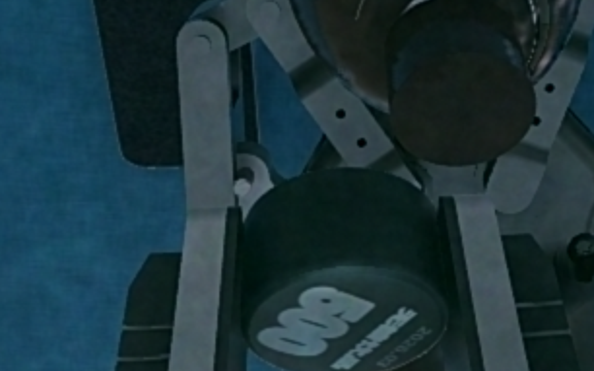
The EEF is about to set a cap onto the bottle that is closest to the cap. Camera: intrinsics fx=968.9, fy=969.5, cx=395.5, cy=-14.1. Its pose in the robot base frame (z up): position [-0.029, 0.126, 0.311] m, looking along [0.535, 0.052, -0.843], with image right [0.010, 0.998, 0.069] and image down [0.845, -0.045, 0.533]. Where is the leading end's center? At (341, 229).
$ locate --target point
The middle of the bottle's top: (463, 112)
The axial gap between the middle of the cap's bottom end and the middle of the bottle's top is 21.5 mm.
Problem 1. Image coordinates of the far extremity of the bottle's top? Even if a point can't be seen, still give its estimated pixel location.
(467, 167)
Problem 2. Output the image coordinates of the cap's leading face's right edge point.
(437, 217)
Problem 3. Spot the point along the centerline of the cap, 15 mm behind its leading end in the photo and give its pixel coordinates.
(345, 323)
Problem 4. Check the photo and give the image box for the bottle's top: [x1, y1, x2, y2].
[389, 52, 536, 167]
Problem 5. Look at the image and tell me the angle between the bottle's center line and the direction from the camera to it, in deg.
40 deg
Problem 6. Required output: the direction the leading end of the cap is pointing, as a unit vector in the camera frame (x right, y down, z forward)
[-0.08, -0.64, 0.76]
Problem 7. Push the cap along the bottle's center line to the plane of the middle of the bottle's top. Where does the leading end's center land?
(338, 130)
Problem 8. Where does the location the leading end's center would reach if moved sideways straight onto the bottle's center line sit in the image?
(482, 208)
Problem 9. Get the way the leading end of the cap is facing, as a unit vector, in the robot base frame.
[-0.14, -0.01, -0.99]
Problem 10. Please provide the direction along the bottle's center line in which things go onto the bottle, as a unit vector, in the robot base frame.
[0.00, 0.00, -1.00]
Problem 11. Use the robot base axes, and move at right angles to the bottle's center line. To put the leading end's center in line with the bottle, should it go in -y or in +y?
+y
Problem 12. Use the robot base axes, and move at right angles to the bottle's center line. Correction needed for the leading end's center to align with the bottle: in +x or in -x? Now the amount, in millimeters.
-x, 2 mm
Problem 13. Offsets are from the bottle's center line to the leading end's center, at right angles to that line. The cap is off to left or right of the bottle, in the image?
Left
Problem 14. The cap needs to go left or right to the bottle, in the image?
Right
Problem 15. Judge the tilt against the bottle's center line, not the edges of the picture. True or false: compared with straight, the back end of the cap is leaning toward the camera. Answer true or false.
false
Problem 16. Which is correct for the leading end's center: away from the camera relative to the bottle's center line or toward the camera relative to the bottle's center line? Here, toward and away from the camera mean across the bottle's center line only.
Away
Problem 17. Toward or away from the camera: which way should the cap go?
Toward the camera
